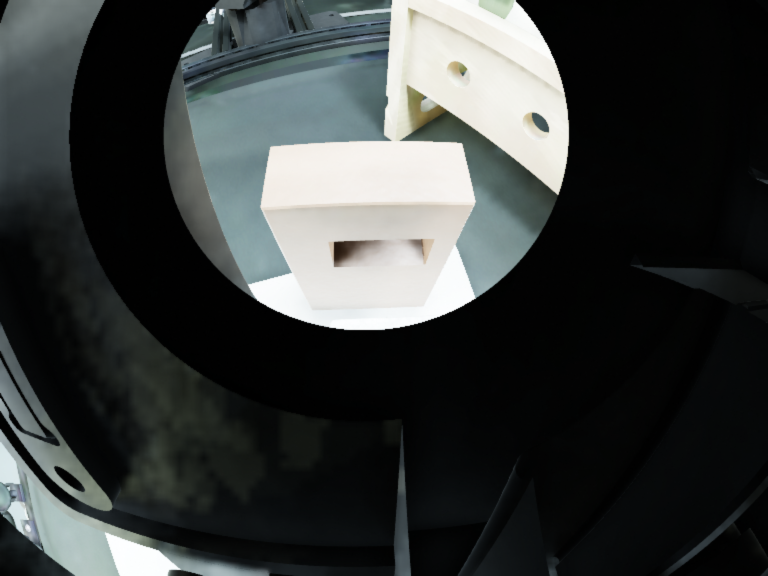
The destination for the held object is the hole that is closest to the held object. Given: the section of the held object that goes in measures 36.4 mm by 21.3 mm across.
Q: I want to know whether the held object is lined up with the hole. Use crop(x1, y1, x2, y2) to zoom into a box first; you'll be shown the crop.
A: crop(250, 180, 480, 410)
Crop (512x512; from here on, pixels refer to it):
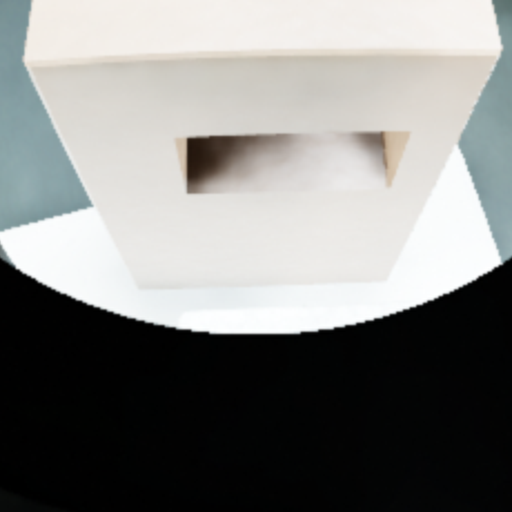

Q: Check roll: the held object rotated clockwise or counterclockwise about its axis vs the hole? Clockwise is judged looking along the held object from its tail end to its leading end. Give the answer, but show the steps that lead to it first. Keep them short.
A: Across its leading end, its midline runs from (186, 327) to (417, 316)
Matched to the hole, that would run from (186, 326) to (416, 317)
So it's rolled about 2° counterclockwise
So: Counterclockwise

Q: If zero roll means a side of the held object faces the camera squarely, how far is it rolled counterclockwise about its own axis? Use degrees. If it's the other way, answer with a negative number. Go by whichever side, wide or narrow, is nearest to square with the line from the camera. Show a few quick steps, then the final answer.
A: Across its leading end, its midline runs from (186, 327) to (417, 316)
Square to the camera, that would run from (187, 328) to (417, 315)
So it's rolled about 2° clockwise
So: -2

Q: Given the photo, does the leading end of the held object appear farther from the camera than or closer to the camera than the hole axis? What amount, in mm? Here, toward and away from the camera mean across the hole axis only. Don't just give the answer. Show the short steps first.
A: Leading end at (302, 322), hole at (291, 164)
Gap along the axis ≈ 28.8 mm
Pushed straight in, it lands at (293, 155)
Its miss has a component of 8.8 px closer to the camera
Scale that way ≈ 2.59 px/mm
Offset = 8.8 / 2.59 = 3.4 mm
So: Closer, 3.4 mm

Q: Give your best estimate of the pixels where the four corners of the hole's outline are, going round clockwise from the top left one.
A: (173, 137), (411, 131), (390, 188), (186, 194)

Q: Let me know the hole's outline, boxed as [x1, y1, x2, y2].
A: [173, 131, 411, 194]

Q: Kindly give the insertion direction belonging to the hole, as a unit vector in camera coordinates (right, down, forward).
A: [-0.05, -0.94, 0.34]

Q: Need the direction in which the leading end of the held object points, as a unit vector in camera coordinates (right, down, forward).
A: [-0.05, -0.94, 0.34]

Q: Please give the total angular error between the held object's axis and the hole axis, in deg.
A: 1°
